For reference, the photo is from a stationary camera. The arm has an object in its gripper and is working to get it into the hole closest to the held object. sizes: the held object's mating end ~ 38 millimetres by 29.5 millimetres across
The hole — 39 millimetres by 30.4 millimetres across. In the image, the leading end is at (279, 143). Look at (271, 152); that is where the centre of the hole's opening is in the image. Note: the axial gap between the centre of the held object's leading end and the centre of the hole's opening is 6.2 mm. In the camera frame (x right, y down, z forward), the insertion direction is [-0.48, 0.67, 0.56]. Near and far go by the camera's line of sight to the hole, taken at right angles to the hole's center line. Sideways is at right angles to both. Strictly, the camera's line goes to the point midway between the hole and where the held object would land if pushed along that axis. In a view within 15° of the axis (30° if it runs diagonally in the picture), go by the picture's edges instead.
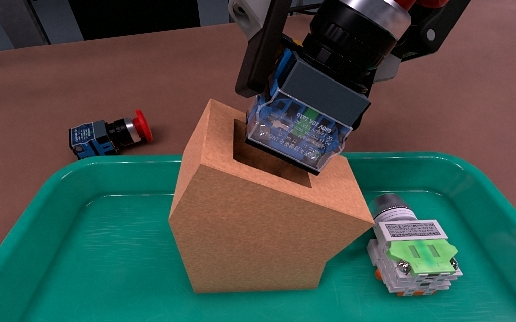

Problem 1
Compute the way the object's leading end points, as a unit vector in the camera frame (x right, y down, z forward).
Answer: [-0.47, 0.74, 0.47]

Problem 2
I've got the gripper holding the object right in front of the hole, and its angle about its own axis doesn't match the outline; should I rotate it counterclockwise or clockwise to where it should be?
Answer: Rotate it 6° counterclockwise.

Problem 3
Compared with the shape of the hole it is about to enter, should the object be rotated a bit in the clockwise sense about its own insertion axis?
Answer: No

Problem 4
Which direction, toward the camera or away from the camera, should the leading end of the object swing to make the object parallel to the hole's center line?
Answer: Away

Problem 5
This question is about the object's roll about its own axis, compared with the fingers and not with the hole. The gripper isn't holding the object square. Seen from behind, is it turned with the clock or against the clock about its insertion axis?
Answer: It's turned with the clock.

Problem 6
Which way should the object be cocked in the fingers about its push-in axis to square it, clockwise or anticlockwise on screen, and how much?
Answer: anticlockwise, 7°
